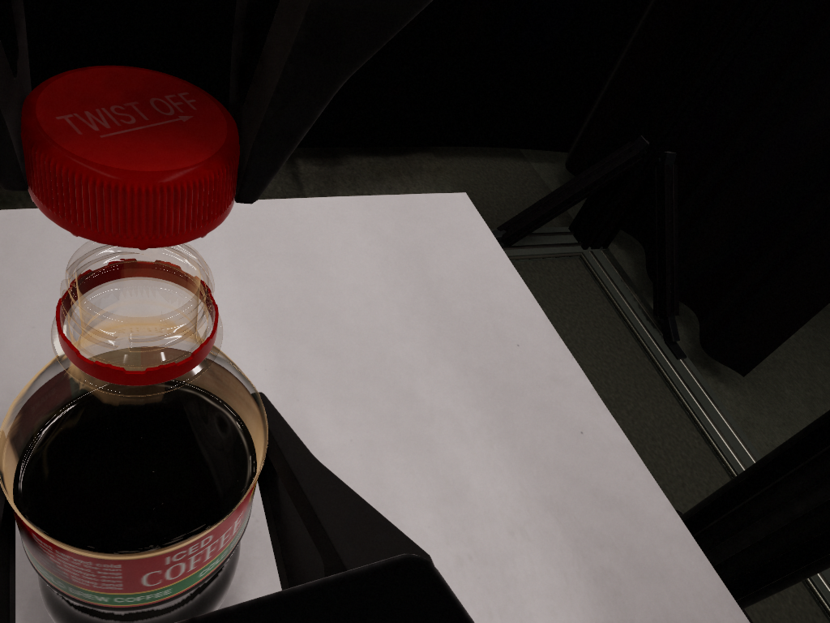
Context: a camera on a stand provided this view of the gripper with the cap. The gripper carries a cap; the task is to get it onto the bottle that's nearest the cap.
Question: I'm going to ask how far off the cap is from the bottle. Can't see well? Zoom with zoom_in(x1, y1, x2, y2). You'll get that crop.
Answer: zoom_in(0, 100, 400, 500)
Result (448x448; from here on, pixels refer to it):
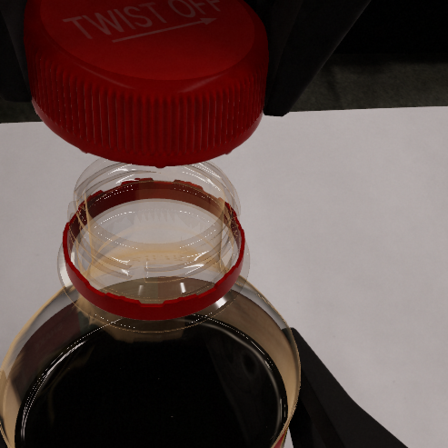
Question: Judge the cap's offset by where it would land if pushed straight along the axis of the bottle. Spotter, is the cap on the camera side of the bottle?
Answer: Yes
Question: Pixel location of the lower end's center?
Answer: (153, 95)
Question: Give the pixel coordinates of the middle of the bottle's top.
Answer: (157, 193)
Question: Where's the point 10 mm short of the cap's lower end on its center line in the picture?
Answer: (153, 34)
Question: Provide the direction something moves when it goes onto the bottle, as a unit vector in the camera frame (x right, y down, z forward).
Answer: [-0.29, 0.65, 0.70]
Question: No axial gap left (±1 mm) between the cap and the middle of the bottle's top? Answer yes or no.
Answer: No
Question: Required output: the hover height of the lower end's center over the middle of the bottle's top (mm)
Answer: 24.7
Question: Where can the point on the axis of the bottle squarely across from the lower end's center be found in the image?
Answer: (155, 75)
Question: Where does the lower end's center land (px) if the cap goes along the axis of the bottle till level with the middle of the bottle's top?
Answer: (156, 212)
